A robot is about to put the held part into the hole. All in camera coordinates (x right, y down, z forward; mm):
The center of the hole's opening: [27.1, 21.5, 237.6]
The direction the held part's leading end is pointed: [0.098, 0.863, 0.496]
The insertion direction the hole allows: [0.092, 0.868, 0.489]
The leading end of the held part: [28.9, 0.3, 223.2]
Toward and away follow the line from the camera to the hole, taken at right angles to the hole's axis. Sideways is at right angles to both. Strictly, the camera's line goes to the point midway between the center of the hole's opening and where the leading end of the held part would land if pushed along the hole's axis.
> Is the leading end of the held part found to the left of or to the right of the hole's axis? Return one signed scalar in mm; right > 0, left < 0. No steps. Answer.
4
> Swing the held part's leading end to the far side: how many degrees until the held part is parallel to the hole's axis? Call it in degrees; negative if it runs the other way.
0
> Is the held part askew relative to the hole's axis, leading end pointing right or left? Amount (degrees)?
0°
